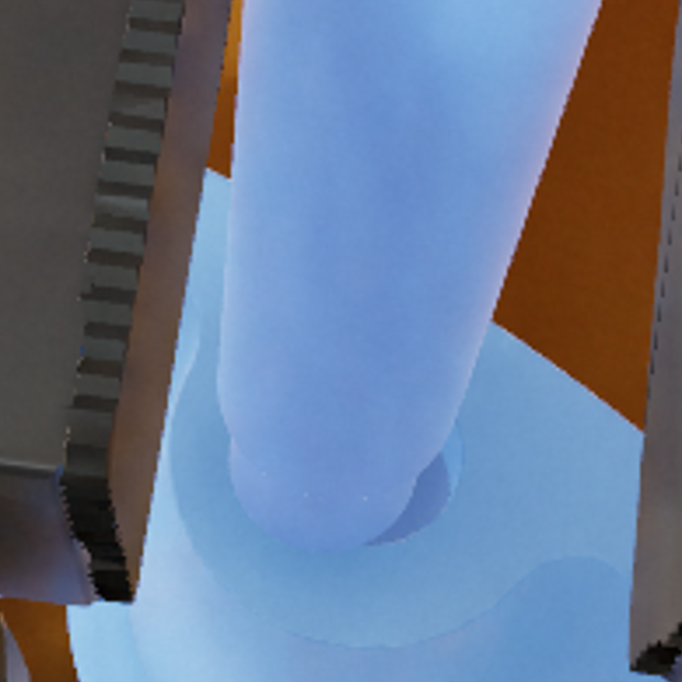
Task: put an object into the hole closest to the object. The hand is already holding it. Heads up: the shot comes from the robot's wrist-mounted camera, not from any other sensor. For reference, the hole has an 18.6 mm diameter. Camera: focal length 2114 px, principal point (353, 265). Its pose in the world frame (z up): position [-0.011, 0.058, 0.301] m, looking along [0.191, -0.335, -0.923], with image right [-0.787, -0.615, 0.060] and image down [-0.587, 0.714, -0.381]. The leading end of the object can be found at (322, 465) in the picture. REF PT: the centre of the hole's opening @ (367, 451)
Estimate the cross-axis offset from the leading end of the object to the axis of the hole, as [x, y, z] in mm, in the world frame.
[-2.0, -5.0, 0.0]
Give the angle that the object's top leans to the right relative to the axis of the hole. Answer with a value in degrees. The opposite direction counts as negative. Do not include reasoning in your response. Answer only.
1
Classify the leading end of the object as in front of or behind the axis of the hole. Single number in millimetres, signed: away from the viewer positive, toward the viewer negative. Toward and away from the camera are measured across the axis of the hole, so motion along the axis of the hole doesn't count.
-3.5
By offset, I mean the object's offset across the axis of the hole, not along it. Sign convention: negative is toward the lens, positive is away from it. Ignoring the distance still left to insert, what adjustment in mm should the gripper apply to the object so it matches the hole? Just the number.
3.5
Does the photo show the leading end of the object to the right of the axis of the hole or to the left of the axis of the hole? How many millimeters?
4.1 mm left
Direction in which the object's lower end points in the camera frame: [-0.08, 0.43, 0.90]
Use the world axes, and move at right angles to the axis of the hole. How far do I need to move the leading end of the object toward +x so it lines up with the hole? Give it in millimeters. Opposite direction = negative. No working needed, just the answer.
-2.0
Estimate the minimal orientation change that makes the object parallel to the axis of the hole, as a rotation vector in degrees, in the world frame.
[-3, -1, 0]
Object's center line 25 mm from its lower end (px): (343, 364)
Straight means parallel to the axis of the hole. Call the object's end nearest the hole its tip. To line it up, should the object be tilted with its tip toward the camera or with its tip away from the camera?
Tilt it 3° with its tip away from the camera.
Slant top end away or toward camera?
toward
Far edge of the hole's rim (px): (384, 362)
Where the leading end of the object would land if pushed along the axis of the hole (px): (320, 476)
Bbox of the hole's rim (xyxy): [272, 361, 462, 543]
